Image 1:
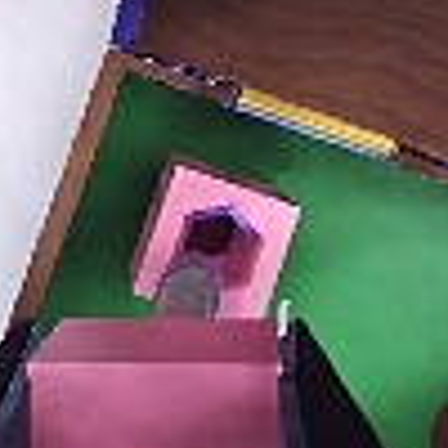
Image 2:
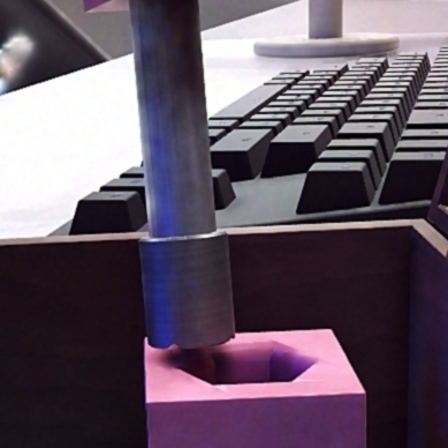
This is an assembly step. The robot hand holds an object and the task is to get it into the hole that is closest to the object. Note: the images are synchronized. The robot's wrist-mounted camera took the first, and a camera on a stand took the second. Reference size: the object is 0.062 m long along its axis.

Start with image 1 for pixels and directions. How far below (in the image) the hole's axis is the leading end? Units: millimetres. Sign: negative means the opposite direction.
5.3
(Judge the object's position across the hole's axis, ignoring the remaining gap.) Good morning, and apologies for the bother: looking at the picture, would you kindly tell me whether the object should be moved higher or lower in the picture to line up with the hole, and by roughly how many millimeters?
Higher, by 5.3 mm
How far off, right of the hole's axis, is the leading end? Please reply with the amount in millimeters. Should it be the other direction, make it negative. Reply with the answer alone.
-5.1
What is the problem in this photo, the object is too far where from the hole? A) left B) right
A
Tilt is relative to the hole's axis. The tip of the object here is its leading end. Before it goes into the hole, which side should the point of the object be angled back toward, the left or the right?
It should be angled back toward the left.
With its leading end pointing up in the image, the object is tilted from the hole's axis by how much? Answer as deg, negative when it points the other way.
-1
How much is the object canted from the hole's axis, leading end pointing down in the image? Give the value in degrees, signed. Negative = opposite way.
1
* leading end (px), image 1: x=192, y=280
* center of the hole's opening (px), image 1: x=217, y=250
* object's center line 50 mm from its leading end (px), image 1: x=164, y=375
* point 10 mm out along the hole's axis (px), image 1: x=223, y=262
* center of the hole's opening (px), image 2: x=245, y=362
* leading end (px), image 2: x=191, y=342
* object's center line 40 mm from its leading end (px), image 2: x=165, y=26
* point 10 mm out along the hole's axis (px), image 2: x=244, y=286
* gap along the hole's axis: 2.1 mm
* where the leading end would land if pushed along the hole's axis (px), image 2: x=192, y=357
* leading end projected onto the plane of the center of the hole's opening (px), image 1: x=191, y=278
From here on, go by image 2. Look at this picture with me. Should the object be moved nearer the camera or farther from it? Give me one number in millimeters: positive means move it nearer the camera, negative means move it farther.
+2.7 mm
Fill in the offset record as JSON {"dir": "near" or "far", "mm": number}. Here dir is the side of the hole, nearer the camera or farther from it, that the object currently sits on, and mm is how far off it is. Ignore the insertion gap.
{"dir": "far", "mm": 2.7}
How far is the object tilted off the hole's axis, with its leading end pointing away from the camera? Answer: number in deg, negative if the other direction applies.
-8
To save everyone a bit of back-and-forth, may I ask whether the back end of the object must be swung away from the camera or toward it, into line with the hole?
Toward
